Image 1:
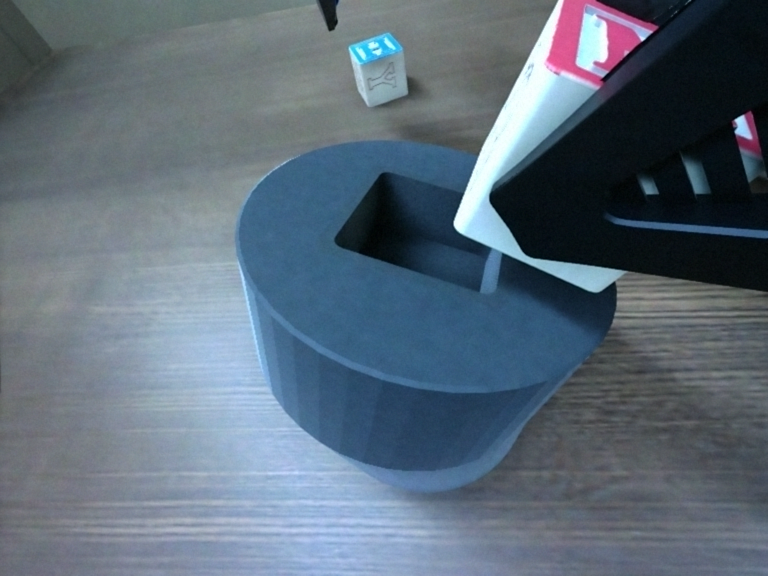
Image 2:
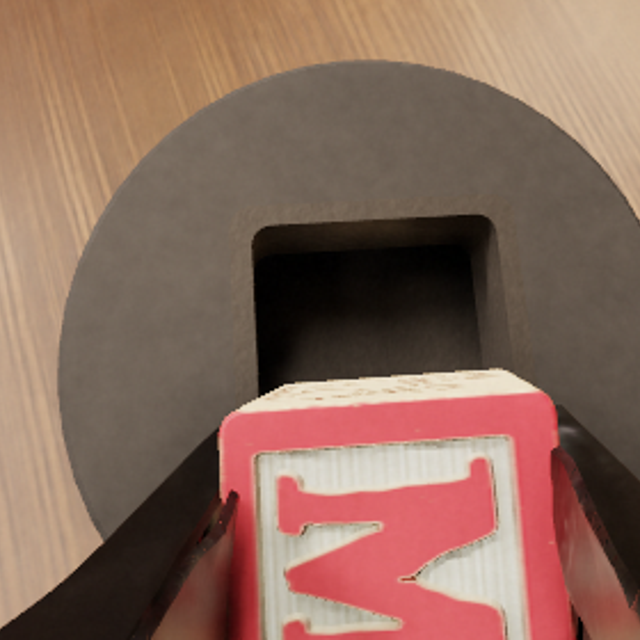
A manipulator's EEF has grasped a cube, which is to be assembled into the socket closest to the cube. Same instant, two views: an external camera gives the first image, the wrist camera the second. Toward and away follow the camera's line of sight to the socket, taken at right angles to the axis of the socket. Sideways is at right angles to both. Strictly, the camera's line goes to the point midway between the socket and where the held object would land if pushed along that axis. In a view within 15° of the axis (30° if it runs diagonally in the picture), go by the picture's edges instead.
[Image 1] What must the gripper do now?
Tilt the cube's back end 9° to the left and 9° away from the viewer, pivoting on its leading end. Shift the cube 20.6 mm to the left. Then push it straight in.
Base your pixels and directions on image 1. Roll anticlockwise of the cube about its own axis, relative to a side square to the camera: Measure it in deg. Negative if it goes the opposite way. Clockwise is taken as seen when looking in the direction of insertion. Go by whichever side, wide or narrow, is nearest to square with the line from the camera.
17
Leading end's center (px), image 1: [535, 212]
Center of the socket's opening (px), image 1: [429, 223]
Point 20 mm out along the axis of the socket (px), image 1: [451, 141]
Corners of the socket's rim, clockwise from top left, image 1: [383, 170], [509, 206], [494, 297], [329, 244]
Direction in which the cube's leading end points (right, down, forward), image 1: [-0.21, 0.52, 0.83]
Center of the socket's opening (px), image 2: [386, 342]
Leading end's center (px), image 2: [402, 503]
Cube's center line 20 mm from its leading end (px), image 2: [399, 546]
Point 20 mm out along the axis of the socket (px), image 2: [406, 319]
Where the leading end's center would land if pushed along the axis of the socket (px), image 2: [390, 500]
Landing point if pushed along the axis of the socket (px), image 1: [515, 252]
